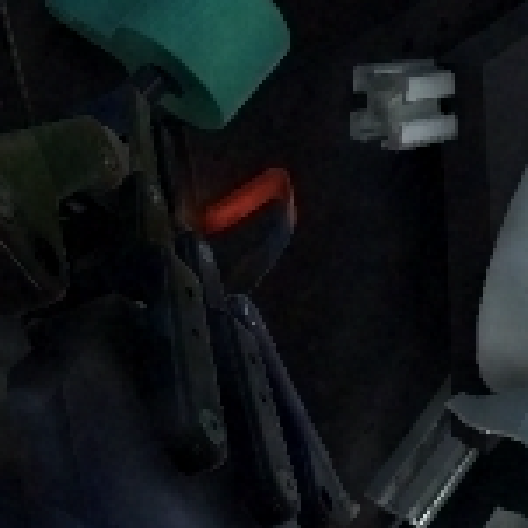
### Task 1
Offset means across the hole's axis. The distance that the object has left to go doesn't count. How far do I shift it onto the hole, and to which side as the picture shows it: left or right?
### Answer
2.5 mm to the right
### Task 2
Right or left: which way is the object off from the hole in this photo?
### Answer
It's off to the left.
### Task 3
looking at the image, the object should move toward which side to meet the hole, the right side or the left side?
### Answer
the right side
